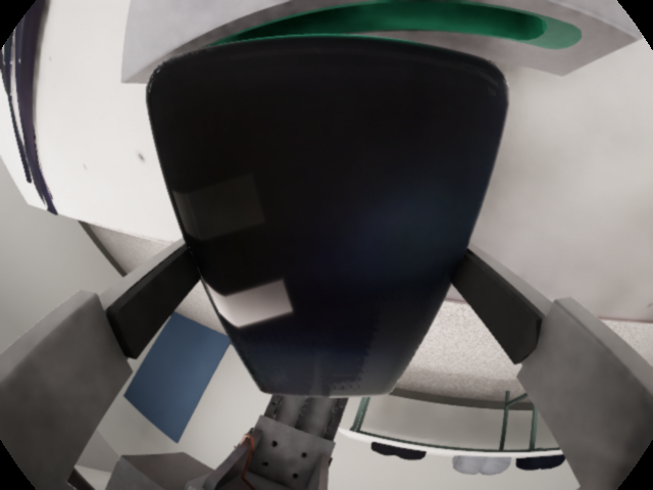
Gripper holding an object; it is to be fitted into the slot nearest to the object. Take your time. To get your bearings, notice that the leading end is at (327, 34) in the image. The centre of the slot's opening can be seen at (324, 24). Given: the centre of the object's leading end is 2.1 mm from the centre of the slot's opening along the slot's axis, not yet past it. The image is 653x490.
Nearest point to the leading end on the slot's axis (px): (324, 33)
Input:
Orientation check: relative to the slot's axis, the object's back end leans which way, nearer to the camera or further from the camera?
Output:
Further
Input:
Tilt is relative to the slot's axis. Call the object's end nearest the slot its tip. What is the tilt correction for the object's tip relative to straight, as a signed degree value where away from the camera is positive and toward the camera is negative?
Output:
+17°
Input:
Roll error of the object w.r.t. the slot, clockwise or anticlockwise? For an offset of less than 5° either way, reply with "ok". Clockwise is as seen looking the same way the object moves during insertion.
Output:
Clockwise
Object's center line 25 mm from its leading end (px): (326, 147)
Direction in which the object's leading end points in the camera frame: [0.01, -0.78, -0.63]
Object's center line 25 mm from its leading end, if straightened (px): (328, 153)
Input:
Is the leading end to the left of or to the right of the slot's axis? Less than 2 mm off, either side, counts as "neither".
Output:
neither
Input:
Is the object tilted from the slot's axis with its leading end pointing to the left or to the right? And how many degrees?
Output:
1° right
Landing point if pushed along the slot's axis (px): (327, 25)
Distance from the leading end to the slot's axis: 0.8 mm
